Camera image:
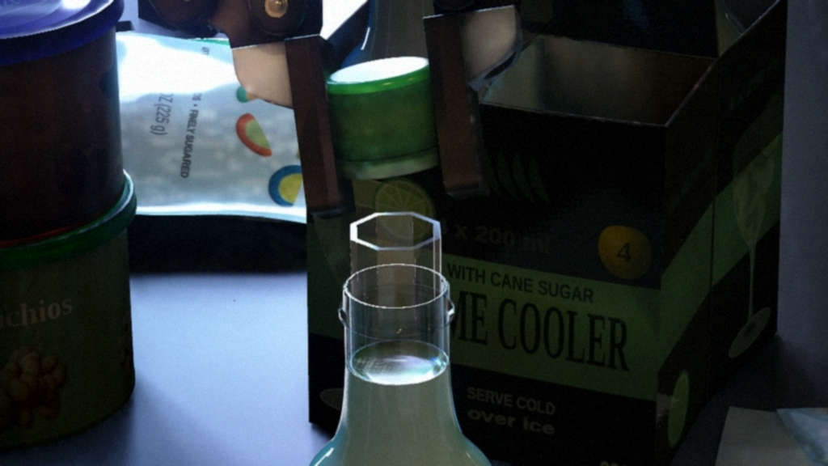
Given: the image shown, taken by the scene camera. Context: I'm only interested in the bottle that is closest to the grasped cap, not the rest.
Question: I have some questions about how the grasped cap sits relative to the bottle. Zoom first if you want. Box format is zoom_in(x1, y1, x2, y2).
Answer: zoom_in(230, 10, 500, 280)
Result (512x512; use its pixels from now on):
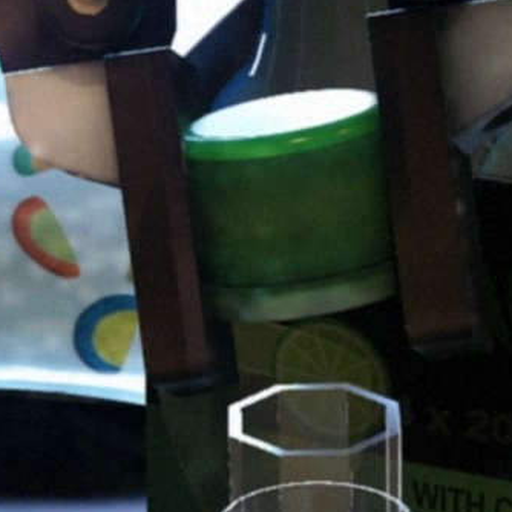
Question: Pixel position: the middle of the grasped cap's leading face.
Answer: (313, 291)
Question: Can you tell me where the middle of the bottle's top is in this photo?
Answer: (313, 419)
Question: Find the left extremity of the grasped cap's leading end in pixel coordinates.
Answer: (200, 309)
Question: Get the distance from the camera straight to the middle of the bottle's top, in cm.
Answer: 72.3 cm
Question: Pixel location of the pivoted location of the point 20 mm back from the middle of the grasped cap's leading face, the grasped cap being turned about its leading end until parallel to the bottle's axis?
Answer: (310, 125)
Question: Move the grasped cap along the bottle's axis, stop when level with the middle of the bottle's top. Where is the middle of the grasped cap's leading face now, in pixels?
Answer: (315, 419)
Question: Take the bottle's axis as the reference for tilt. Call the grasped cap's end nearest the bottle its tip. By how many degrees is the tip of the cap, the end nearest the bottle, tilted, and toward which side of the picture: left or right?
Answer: 9° to the right
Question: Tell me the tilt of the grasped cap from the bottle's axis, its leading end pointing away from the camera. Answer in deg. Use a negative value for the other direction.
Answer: -10
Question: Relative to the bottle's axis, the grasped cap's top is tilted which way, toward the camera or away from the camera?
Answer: away
